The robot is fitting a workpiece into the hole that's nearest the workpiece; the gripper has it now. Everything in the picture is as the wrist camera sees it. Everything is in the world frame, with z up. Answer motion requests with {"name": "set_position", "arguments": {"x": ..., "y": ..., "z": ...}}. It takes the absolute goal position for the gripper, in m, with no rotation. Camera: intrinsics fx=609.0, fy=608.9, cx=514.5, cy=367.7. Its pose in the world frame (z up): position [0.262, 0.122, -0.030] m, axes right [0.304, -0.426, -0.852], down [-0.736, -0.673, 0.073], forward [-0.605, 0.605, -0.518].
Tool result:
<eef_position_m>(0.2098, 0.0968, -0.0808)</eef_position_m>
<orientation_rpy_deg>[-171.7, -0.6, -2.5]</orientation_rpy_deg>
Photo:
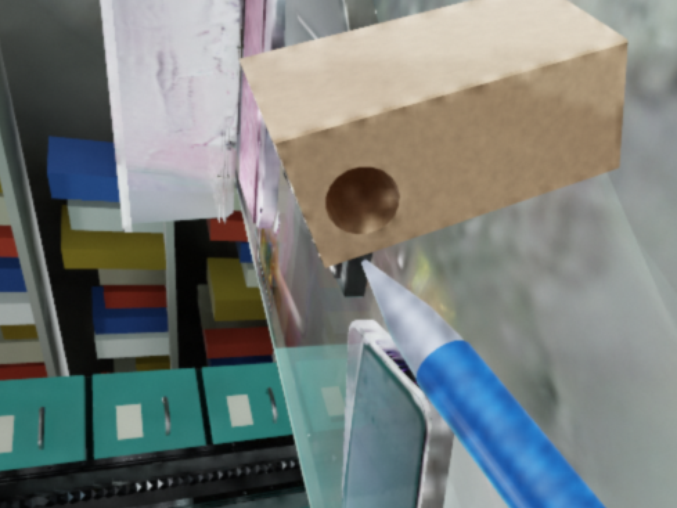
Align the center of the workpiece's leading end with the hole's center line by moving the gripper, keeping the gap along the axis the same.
{"name": "set_position", "arguments": {"x": 0.2079, "y": 0.0968, "z": -0.0869}}
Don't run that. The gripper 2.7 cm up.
{"name": "set_position", "arguments": {"x": 0.2098, "y": 0.0968, "z": -0.0538}}
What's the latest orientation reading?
[-171.7, -0.6, -2.5]
